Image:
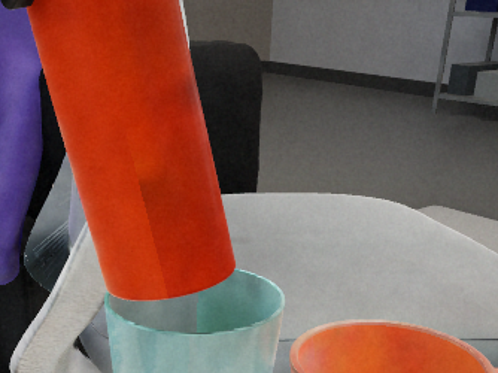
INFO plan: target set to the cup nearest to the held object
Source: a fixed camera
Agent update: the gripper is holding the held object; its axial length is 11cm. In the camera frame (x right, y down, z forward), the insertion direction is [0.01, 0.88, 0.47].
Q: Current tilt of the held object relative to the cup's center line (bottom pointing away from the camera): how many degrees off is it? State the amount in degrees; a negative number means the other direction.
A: -4
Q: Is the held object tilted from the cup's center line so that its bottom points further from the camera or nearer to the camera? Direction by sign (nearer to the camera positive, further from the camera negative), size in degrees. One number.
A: +4
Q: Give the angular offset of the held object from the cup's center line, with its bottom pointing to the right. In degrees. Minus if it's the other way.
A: +10
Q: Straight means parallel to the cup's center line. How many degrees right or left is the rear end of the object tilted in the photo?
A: 10° left.
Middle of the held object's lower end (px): (171, 278)
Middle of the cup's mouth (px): (194, 296)
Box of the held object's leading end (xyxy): [107, 257, 236, 302]
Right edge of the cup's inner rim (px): (282, 296)
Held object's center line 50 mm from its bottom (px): (133, 73)
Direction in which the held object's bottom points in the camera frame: [0.18, 0.90, 0.39]
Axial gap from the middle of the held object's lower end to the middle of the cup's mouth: 6.2 mm
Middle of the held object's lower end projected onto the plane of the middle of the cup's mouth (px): (171, 301)
